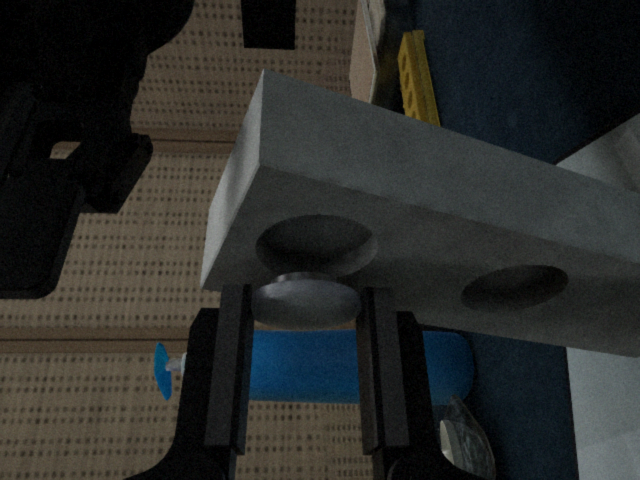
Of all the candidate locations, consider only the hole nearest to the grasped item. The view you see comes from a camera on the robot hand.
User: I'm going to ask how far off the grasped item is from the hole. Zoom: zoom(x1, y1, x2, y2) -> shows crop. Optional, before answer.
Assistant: zoom(210, 130, 430, 350)
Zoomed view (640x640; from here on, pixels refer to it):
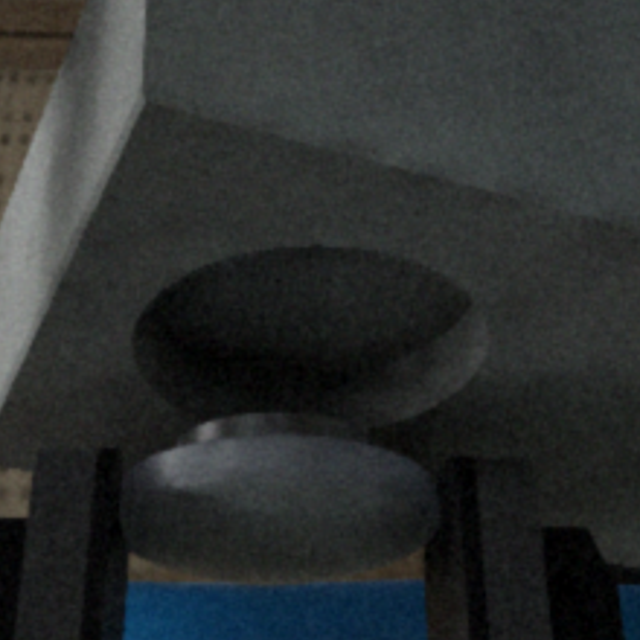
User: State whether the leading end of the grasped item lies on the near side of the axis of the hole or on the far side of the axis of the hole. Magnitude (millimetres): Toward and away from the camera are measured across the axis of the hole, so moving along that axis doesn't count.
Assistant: Far side, 13.6 mm
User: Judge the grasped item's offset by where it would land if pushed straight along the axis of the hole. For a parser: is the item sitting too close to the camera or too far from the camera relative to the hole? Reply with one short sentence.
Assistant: It is too far from the camera.
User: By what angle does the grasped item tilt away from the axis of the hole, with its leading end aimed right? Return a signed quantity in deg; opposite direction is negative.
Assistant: 0
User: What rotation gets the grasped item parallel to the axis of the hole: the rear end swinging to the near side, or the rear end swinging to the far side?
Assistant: Near side
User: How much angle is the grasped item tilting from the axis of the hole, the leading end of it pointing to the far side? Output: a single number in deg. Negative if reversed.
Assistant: -6
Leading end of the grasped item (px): (275, 453)
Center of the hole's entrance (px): (309, 351)
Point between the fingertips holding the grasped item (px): (280, 558)
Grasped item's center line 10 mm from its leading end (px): (276, 557)
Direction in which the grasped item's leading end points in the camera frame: [-0.02, -0.89, 0.46]
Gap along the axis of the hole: 2.7 mm
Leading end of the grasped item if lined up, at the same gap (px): (310, 377)
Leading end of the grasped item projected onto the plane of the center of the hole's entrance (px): (275, 428)
